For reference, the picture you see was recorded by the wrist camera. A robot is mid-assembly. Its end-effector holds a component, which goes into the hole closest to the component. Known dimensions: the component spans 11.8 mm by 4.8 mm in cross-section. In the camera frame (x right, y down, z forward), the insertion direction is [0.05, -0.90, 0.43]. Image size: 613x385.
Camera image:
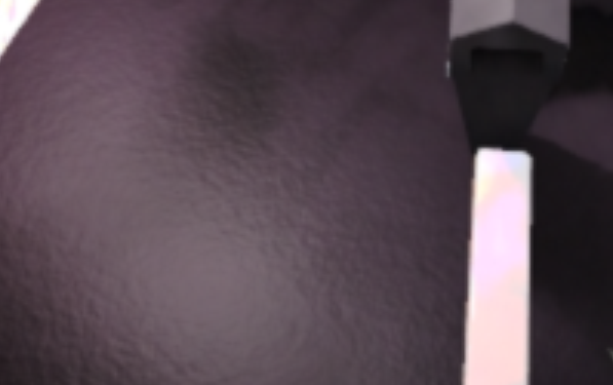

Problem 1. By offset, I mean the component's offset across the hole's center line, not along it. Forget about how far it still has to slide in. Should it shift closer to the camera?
Yes

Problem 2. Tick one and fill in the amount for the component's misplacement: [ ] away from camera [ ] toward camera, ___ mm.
Away from camera, 4.8 mm

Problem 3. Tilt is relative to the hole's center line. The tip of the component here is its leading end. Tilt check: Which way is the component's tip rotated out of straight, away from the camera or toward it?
The tip is rotated 9° away from the camera.

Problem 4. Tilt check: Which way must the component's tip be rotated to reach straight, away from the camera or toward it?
The tip must be rotated 9° toward the camera.

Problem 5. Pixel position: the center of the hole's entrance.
(506, 61)

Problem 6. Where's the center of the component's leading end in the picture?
(503, 155)

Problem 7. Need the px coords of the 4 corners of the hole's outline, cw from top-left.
(470, 46), (547, 51), (541, 76), (468, 71)

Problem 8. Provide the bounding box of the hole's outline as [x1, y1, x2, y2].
[468, 46, 547, 76]

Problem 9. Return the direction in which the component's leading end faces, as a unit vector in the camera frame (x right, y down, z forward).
[0.06, -0.82, 0.57]

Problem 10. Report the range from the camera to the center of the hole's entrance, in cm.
25.1 cm

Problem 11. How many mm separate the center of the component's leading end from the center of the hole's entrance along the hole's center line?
21.1 mm

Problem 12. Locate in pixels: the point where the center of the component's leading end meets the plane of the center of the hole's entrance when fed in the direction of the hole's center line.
(505, 74)

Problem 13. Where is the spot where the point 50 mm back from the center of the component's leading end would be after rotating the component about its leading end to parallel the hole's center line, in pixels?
(497, 376)
